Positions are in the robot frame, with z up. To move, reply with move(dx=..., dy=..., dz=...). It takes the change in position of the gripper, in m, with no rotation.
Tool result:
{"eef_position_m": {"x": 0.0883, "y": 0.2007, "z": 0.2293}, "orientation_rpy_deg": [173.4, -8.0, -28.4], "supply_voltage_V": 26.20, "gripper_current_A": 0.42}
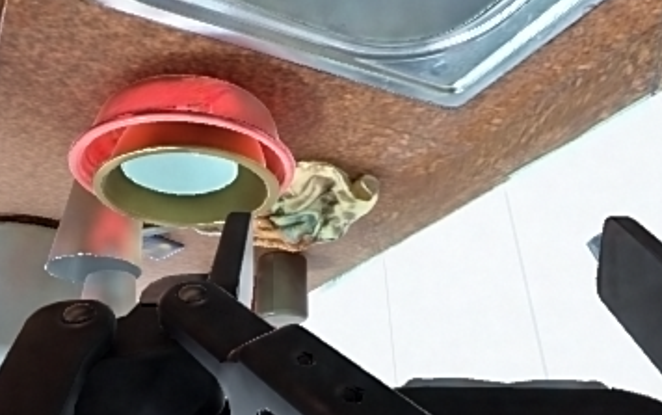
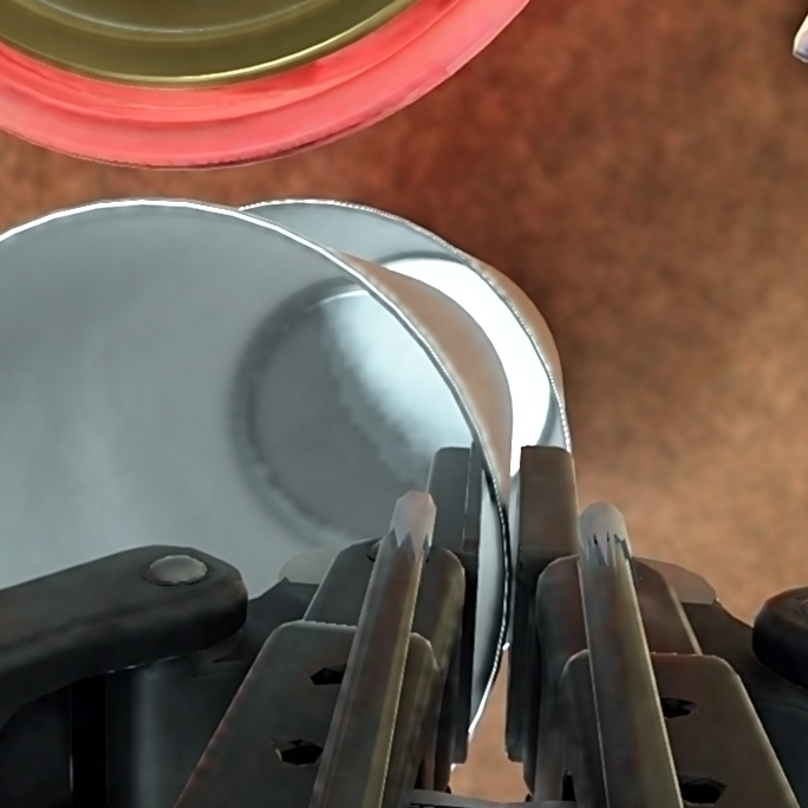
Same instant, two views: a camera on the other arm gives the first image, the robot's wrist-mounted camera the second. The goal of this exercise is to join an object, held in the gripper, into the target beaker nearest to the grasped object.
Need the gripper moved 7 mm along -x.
move(dx=-0.0070, dy=0.0000, dz=0.0000)
